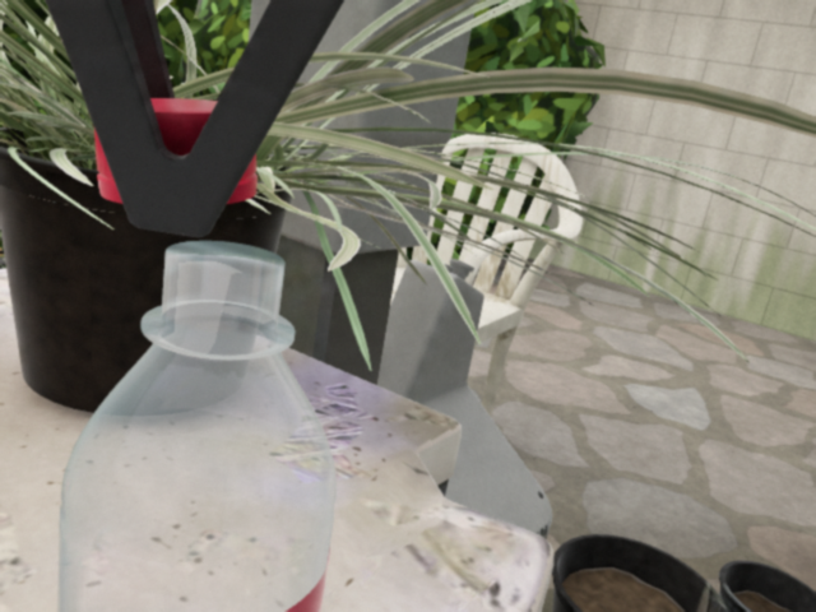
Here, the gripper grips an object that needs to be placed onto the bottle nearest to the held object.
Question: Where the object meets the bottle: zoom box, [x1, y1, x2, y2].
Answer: [0, 10, 400, 410]
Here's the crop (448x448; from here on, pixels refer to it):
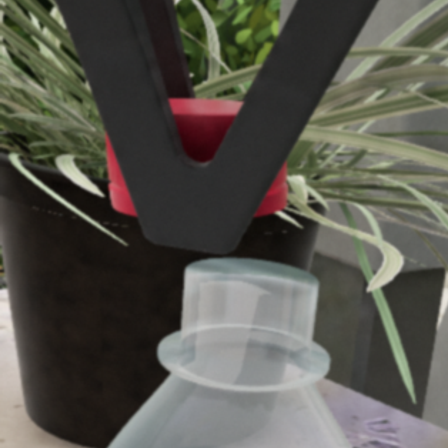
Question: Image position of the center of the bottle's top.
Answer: x=253, y=275
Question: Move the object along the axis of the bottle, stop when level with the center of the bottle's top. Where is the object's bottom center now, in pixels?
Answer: x=198, y=262
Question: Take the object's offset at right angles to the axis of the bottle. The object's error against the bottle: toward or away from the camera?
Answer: Away
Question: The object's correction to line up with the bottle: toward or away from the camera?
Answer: Toward
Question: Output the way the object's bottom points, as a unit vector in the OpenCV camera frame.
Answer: [-0.05, 0.94, 0.34]
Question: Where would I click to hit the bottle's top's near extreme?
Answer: x=254, y=294
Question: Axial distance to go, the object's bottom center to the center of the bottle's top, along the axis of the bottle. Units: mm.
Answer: 12 mm
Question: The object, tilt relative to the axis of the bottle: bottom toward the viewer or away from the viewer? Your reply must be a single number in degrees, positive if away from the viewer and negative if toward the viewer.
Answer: 1
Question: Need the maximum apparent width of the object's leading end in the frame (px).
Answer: 176 px
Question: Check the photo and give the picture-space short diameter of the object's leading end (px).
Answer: 34 px
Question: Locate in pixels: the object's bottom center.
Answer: x=202, y=202
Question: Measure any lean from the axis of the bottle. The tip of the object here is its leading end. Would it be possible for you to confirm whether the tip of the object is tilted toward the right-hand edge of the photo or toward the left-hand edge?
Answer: It is tilted toward the right-hand edge.
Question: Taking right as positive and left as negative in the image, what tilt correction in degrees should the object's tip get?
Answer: -7°
